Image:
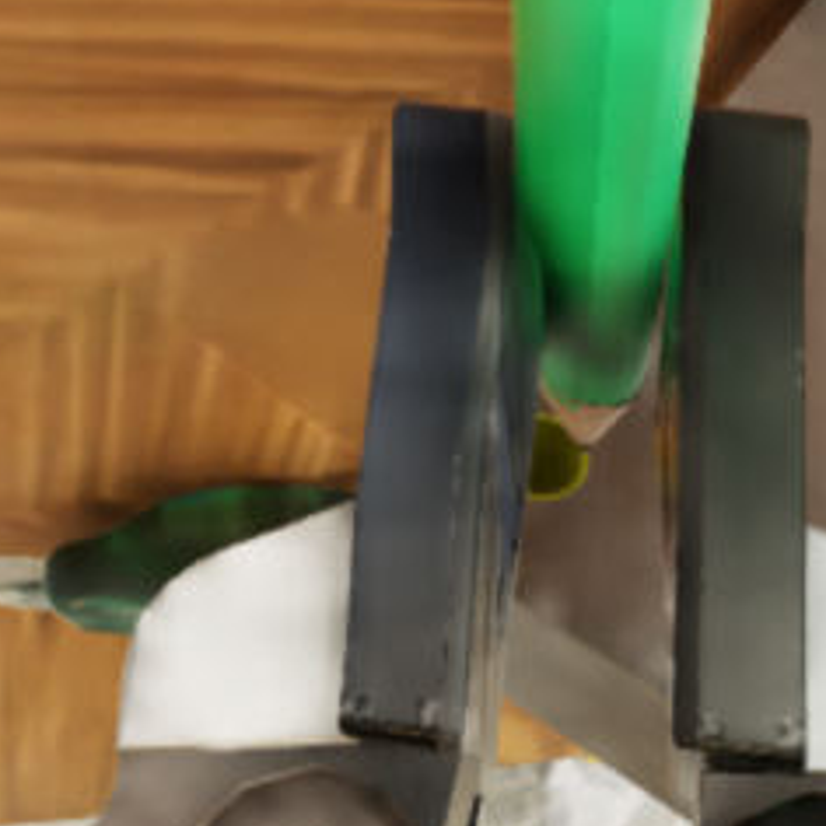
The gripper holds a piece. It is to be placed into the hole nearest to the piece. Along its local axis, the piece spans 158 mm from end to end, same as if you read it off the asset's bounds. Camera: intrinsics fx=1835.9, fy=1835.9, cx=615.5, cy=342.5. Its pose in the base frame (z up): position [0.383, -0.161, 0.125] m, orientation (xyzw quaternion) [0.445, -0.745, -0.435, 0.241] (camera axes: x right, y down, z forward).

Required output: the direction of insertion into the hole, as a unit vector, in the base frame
[-0.84, 0.54, 0.00]
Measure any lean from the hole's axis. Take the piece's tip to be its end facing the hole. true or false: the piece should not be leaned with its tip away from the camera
true
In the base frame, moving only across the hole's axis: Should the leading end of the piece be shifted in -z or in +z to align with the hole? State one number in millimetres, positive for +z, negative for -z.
-0.2
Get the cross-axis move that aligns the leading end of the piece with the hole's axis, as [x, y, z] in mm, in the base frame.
[2.0, 3.1, -0.2]
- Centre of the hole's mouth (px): (538, 456)
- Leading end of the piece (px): (583, 448)
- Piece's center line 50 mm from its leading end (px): (600, 203)
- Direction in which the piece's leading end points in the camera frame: [-0.04, 0.34, 0.94]
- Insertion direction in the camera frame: [-0.06, 0.50, 0.86]
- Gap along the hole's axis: 2.1 mm
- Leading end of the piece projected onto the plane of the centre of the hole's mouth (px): (581, 460)
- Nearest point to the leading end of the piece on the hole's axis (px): (539, 444)
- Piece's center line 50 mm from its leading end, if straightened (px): (623, 66)
